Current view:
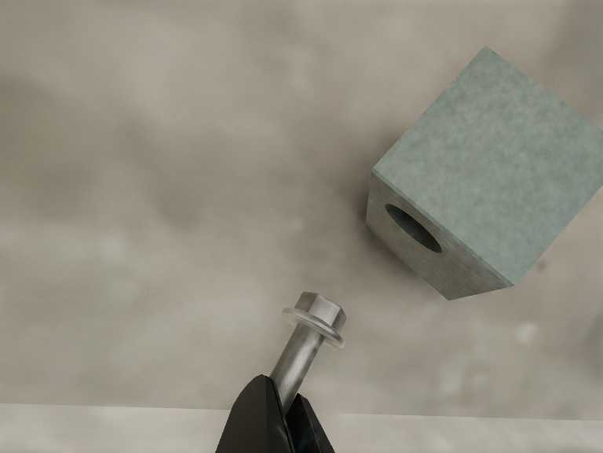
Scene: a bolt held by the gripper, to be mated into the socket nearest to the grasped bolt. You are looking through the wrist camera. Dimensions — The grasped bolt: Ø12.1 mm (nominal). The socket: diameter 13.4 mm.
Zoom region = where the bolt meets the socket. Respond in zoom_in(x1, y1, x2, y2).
zoom_in(180, 100, 520, 440)
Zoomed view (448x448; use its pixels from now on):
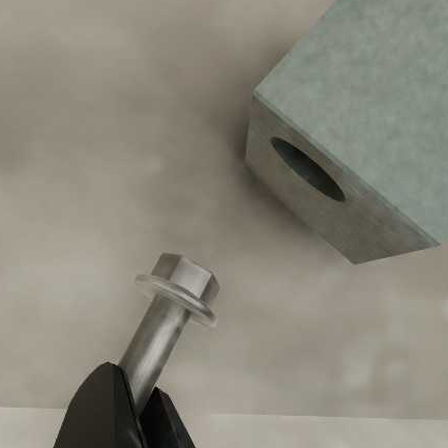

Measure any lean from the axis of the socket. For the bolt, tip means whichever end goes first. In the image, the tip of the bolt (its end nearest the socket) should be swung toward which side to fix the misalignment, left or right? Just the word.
right

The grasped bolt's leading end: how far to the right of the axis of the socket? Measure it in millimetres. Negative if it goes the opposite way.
-2.6

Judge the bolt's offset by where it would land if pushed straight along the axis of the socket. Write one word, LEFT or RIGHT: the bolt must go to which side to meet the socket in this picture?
RIGHT

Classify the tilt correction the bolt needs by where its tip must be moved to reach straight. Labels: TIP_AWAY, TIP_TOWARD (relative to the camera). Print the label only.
TIP_TOWARD

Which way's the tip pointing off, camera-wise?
Away from the camera.

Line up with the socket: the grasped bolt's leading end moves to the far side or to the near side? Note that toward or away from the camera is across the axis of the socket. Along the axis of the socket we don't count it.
Far side

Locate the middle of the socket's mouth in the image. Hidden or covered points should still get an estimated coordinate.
[307, 169]

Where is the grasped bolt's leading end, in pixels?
[192, 268]

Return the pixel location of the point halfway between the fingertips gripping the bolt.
[118, 372]

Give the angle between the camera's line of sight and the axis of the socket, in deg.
78 deg

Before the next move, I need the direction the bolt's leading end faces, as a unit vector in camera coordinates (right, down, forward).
[0.48, -0.81, 0.34]

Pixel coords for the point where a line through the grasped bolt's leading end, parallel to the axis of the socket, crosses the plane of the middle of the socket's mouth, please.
[296, 153]

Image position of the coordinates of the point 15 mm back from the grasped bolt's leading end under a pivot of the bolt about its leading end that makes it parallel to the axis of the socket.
[115, 353]
